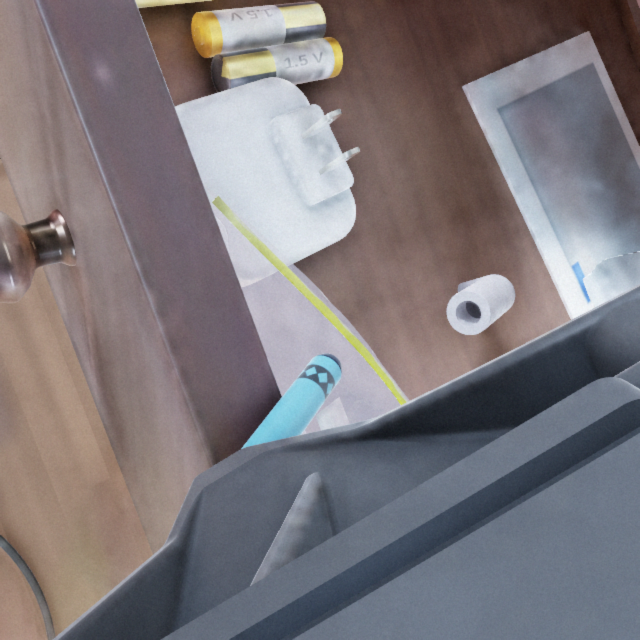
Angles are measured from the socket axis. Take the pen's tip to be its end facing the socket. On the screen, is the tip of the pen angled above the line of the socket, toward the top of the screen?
Yes
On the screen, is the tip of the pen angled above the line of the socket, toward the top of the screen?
Yes
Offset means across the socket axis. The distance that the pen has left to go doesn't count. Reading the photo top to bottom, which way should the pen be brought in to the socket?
Toward the bottom
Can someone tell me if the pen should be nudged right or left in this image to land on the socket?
It should be nudged right.
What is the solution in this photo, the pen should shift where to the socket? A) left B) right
B
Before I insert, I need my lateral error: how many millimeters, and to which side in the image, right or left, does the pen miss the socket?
5.8 mm, left
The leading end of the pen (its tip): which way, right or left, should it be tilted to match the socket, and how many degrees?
Right, 1.8°
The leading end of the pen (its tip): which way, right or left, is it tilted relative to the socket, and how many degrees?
Left, 1.8°
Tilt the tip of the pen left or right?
Right
